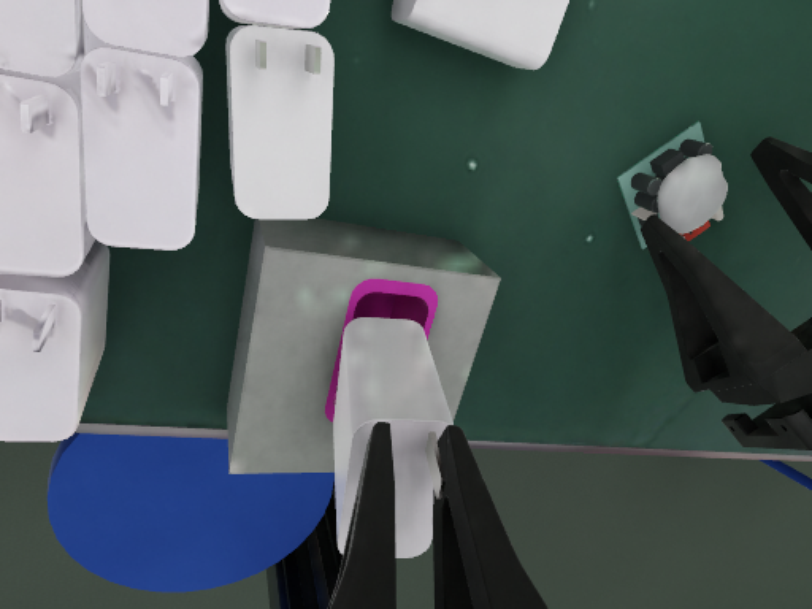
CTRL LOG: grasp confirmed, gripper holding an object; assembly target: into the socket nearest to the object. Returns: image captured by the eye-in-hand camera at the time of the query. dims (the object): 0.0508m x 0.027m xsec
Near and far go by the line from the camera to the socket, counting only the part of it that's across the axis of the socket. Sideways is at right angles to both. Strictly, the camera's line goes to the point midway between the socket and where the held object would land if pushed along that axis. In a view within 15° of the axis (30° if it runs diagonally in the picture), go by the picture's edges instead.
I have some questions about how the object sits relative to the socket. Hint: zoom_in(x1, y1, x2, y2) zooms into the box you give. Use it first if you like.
zoom_in(160, 200, 550, 590)
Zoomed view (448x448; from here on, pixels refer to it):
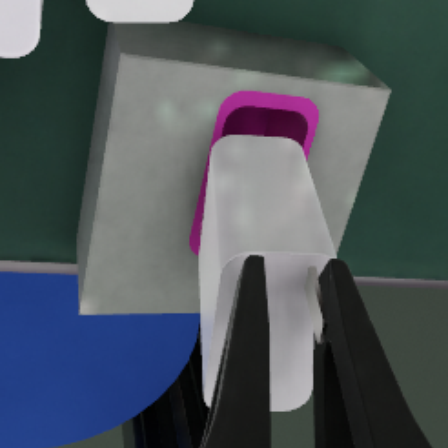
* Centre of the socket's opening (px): [253, 180]
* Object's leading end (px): [249, 208]
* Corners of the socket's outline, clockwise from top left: [228, 103], [312, 113], [274, 248], [195, 246]
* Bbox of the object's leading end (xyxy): [196, 132, 306, 274]
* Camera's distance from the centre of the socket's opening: 20.5 cm
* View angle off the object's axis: 36.6 degrees
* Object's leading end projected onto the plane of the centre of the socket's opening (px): [238, 184]
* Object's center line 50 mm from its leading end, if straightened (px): [303, 325]

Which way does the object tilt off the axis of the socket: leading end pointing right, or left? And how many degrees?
Right, 9.5 degrees

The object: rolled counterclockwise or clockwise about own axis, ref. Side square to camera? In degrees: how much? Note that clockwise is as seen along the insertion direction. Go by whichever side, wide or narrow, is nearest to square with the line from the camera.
Clockwise, 14.3 degrees

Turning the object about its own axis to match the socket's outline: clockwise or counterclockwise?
Clockwise

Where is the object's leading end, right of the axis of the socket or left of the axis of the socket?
Left
